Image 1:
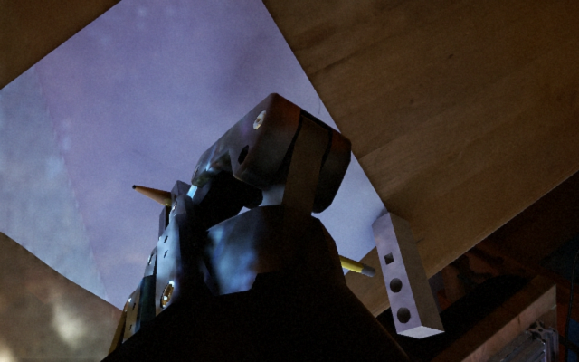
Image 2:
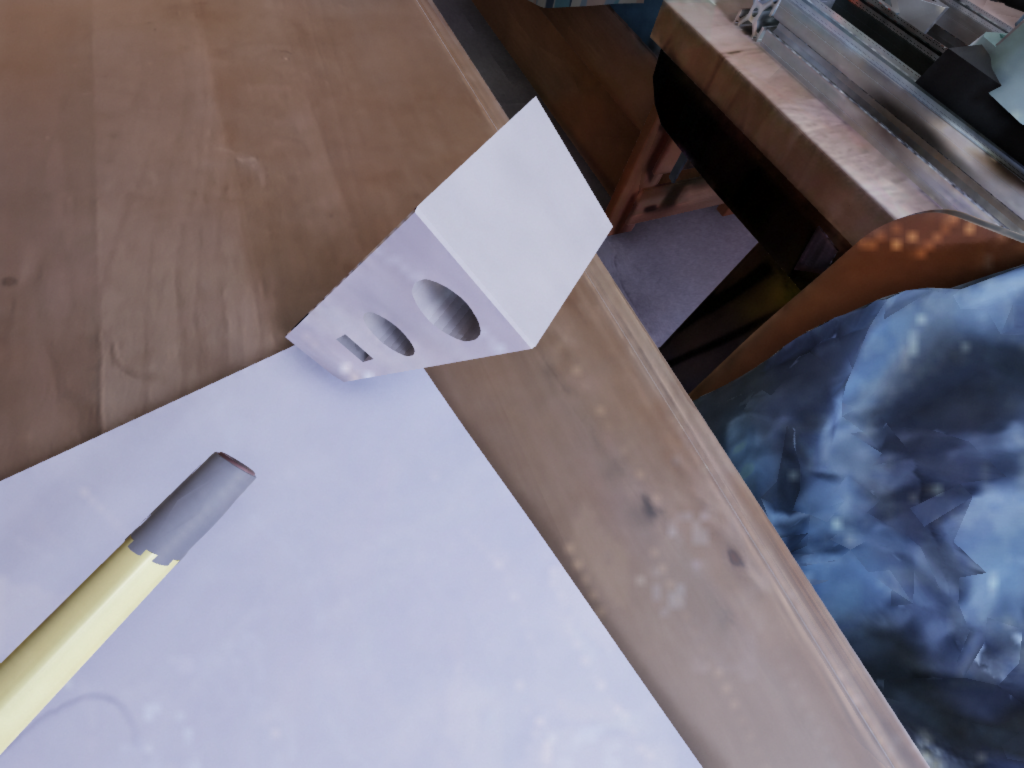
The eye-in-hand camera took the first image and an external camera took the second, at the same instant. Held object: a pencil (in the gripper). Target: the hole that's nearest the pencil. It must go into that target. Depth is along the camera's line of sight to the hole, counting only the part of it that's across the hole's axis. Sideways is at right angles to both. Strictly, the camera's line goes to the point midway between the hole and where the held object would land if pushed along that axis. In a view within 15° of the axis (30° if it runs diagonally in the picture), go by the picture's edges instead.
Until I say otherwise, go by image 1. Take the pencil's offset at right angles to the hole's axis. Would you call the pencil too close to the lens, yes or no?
Yes
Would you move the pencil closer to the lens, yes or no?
No
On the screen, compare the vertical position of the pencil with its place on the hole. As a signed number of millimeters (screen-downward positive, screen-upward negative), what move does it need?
+4 mm
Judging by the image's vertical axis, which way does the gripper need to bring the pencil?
Down
